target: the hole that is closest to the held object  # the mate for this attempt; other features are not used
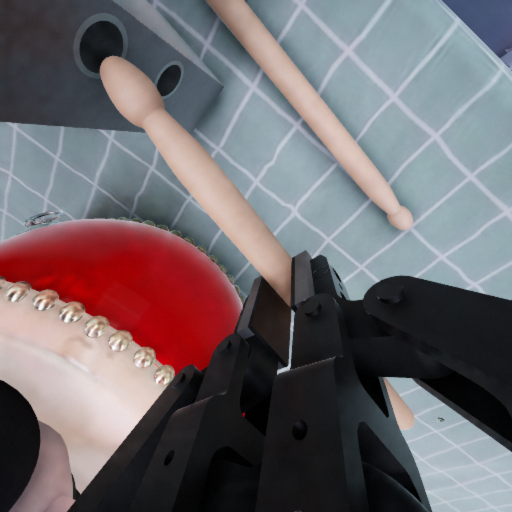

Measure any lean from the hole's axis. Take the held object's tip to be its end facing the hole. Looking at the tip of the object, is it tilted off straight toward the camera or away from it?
Toward
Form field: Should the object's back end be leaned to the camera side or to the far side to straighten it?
The back end should be leaned 8° to the camera side.
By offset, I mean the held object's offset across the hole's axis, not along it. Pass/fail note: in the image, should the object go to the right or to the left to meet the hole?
To the right
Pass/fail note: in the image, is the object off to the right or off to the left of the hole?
Off to the left
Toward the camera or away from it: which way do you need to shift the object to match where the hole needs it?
Away
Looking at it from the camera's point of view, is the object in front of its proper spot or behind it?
front
